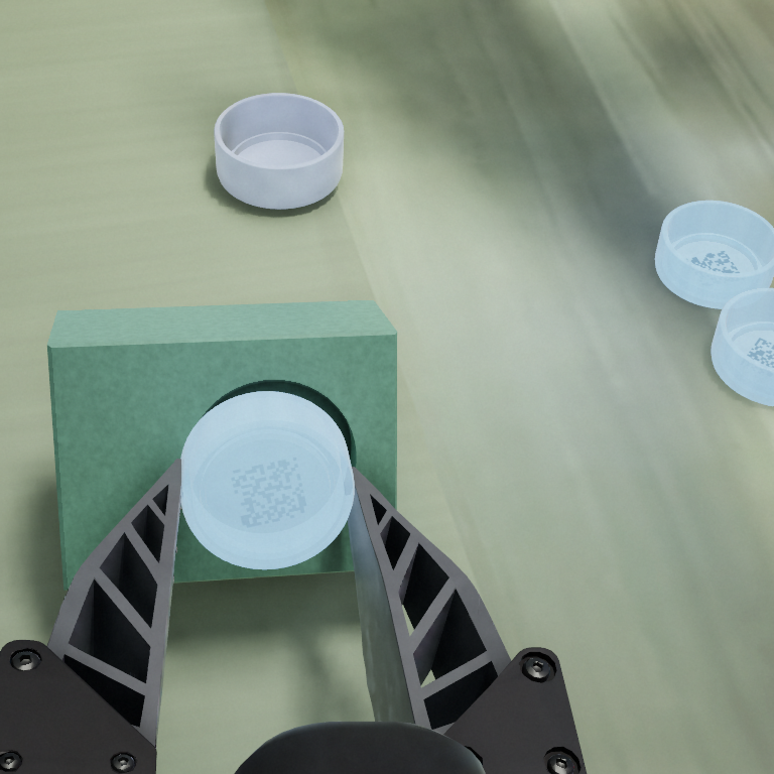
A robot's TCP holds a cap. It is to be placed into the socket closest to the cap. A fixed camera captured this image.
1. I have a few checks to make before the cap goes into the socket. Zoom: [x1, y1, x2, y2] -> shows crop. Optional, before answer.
[60, 290, 410, 640]
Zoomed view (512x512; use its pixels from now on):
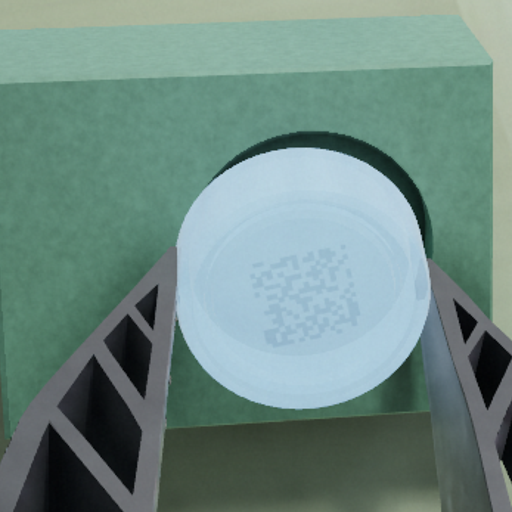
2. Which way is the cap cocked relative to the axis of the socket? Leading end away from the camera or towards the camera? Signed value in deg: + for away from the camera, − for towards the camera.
-8
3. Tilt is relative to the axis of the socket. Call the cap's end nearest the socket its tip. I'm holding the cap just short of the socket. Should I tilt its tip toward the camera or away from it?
Away from the camera.
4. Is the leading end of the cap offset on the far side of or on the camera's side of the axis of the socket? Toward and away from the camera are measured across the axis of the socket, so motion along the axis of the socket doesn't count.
Camera's side
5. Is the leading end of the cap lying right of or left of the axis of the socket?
Left
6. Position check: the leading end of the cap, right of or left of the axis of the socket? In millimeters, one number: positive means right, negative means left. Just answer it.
-1.7
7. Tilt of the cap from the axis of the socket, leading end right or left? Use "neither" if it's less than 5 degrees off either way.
neither
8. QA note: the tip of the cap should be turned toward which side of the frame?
Left
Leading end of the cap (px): (299, 258)
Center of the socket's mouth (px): (310, 250)
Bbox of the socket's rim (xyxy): [185, 130, 433, 366]
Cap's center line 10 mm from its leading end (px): (304, 295)
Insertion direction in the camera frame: [-0.16, -0.26, 0.95]
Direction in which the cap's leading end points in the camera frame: [-0.14, -0.41, 0.90]
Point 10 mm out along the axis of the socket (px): (317, 275)
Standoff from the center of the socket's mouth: 3.8 mm
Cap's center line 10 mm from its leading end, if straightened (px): (305, 283)
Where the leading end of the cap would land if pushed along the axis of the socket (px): (297, 249)
